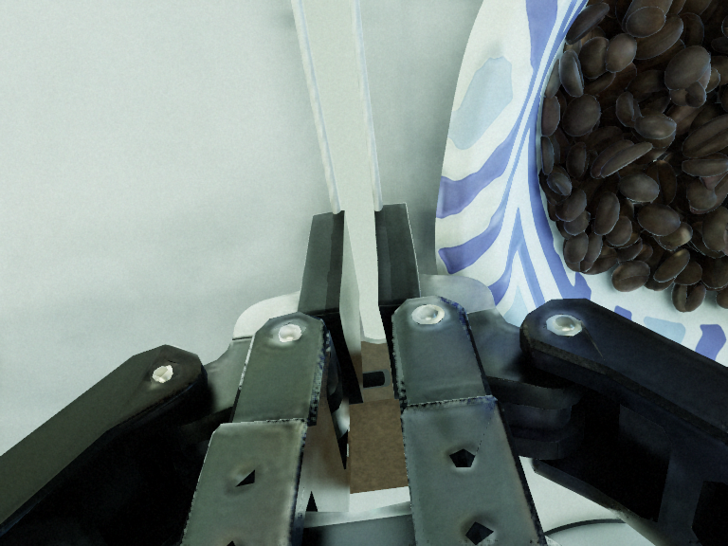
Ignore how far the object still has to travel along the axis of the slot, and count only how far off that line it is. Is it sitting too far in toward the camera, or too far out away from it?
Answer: Too far out away from it
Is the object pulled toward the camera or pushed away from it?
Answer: pushed
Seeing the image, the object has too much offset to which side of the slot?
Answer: The right
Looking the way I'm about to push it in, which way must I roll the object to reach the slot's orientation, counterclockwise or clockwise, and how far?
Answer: Counterclockwise, 11.4°.
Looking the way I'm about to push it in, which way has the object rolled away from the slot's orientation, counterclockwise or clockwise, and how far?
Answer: Clockwise, 11.4°.
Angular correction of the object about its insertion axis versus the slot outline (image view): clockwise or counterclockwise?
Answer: counterclockwise
